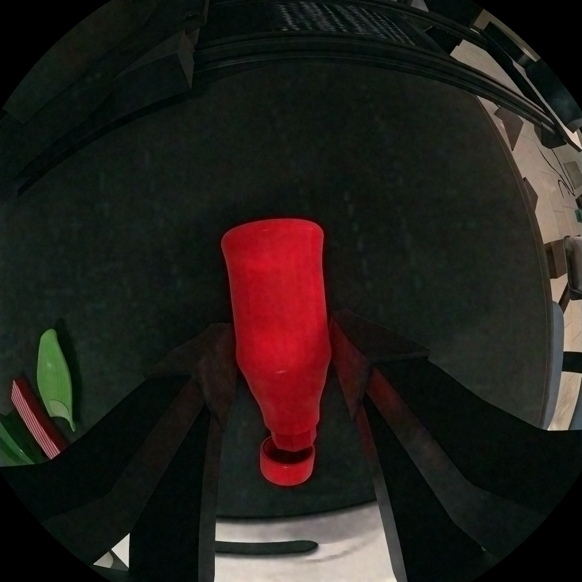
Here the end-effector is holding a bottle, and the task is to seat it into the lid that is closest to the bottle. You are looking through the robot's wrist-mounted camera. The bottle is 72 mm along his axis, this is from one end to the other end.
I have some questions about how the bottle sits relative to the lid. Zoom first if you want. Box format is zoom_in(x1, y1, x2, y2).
zoom_in(180, 280, 430, 530)
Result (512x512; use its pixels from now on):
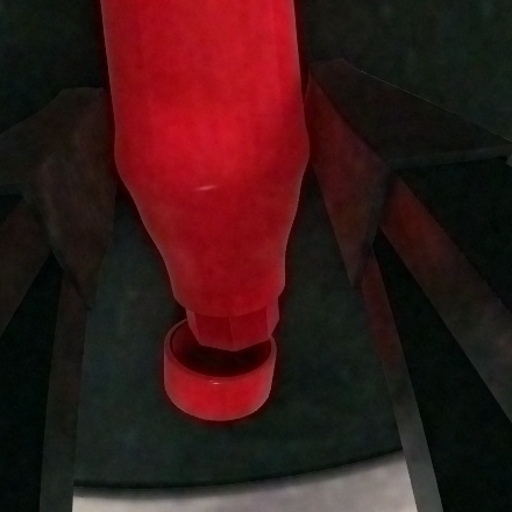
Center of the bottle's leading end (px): x=233, y=323
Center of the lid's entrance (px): x=220, y=343
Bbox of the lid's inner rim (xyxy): [172, 316, 268, 374]
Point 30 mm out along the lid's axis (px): x=230, y=200
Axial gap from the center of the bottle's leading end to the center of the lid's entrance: 5.2 mm
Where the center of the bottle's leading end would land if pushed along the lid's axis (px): x=232, y=344
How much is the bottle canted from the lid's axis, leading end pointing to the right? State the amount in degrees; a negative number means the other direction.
9
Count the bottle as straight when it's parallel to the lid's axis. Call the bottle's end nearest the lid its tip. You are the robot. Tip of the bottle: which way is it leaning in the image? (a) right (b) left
a
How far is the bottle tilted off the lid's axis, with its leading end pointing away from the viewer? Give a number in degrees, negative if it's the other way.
1
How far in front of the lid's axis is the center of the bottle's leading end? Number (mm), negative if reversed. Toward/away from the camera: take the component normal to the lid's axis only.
0.0
